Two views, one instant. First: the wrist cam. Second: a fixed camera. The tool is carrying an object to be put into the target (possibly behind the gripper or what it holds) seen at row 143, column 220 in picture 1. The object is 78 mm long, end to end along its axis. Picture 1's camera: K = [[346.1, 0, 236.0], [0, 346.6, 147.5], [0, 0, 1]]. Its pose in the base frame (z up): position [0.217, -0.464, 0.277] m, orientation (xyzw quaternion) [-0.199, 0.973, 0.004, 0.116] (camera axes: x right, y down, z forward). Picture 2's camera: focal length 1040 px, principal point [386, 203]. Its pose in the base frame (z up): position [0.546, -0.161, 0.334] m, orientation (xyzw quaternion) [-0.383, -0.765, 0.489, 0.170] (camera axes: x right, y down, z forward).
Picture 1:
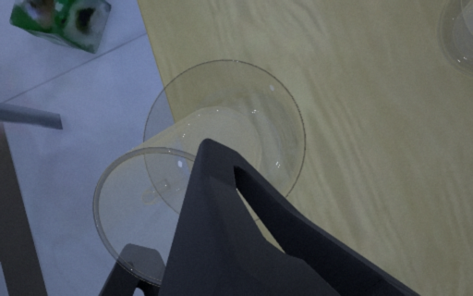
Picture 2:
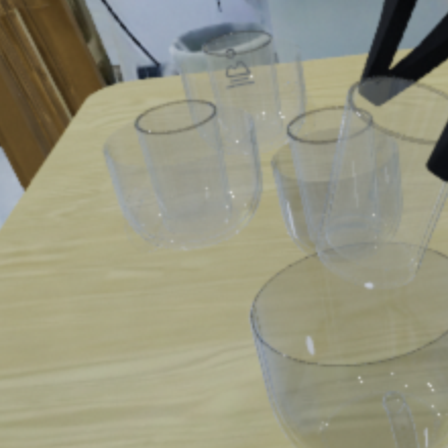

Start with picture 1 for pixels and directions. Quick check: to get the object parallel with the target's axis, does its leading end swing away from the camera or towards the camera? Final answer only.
towards
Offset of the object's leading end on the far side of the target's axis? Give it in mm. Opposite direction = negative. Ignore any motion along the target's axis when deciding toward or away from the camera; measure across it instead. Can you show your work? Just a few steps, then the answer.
Picture 1: leading end at [218, 148], target at [220, 143]
Picture 2: leading end at [366, 258], target at [360, 298]
Let g be the gap along the axis, d the offset away from picture 1's camera, and s the offset downward in picture 1
s ≈ 3.0 mm
In picture 1 it looks 0.2 mm out along the axis: 0.28 g + 0.96 d - 0.02 s = 0.2
In picture 2 it looks 17.4 mm out along the axis: 0.84 g - 0.45 d - 0.29 s = 17.4
Solving: g = 18.9 mm, d = -5.3 mm
Final answer: -5.3
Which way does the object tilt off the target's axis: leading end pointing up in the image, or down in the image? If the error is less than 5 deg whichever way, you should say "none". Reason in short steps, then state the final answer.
Leading end at [218, 148]
50 mm back along its center line: [191, 188]
If it were straight, that would be at [184, 143]
The difference has a component of 43.6 px down in the image
At about 2.49 px/mm, that's 43.6 / 2.49 = 17.5 mm
Its tail end leans asin(17.5 / 50) = 20° that way, so its leading end points up in the image
Final answer: up
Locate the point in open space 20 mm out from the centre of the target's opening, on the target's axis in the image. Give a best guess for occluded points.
[209, 141]
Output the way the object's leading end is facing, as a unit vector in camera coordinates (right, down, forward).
[0.18, -0.32, 0.93]
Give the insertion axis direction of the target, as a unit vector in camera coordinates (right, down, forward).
[0.23, 0.04, 0.97]
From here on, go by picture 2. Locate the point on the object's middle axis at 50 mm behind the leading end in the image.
[394, 164]
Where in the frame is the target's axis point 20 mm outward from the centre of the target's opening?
[355, 260]
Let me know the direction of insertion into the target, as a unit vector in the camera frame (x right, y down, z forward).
[0.11, 0.88, 0.46]
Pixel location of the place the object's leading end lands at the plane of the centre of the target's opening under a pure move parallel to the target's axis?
[371, 293]
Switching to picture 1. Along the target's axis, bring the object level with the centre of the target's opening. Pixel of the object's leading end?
[227, 149]
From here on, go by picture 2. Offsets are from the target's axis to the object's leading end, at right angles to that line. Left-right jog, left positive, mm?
5.3 mm
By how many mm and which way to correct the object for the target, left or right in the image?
5.3 mm left
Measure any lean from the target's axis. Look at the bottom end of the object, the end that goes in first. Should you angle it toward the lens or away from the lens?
toward
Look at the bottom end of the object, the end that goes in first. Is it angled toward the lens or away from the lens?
away
